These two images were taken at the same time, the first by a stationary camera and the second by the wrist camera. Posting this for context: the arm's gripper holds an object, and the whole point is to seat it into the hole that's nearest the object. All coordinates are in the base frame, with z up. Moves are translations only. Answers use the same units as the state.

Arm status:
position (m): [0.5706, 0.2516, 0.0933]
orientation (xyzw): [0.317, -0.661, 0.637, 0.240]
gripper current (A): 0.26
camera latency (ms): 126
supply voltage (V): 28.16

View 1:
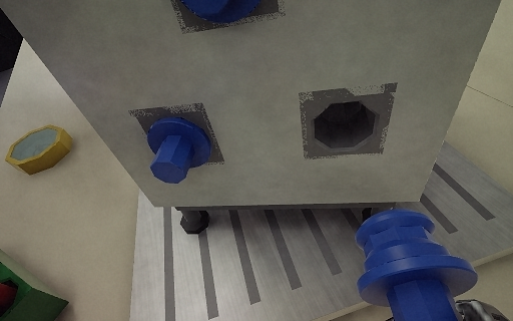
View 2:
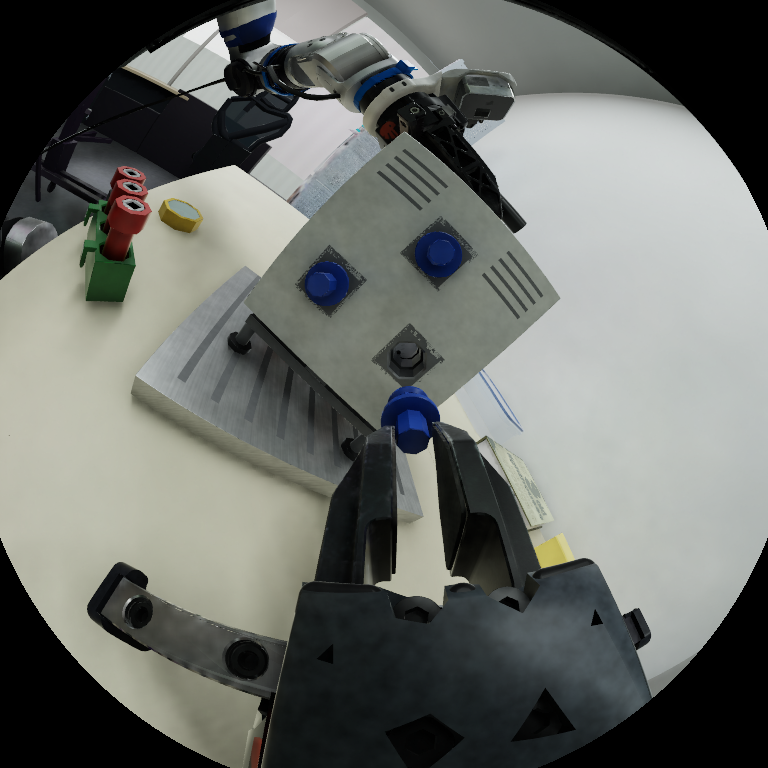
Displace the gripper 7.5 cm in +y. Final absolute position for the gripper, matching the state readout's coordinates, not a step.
[0.5706, 0.3266, 0.0933]
